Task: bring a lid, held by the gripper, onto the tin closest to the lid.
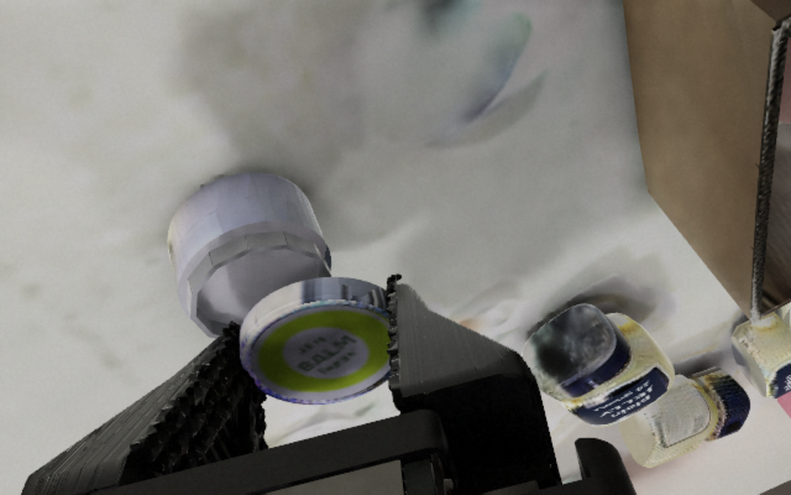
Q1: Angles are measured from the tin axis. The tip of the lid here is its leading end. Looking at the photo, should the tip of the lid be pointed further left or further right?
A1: It should be pointed further left.
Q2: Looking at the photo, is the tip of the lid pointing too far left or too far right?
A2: It's pointing too far right.
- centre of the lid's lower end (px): (324, 334)
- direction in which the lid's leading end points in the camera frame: [-0.13, -0.71, 0.69]
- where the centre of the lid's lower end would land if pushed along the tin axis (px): (310, 297)
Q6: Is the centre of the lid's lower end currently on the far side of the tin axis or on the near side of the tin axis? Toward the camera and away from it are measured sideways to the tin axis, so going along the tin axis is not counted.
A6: far side
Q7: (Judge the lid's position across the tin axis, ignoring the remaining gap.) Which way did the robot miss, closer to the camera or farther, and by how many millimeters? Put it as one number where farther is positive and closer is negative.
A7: +6 mm
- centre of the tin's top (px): (262, 296)
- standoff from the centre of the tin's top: 12 mm
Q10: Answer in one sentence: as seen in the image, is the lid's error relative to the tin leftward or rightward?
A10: Its error is rightward.
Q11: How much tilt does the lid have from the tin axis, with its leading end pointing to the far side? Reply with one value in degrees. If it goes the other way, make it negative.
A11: +3
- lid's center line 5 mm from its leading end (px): (325, 350)
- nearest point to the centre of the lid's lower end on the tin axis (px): (274, 334)
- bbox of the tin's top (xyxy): [190, 246, 330, 343]
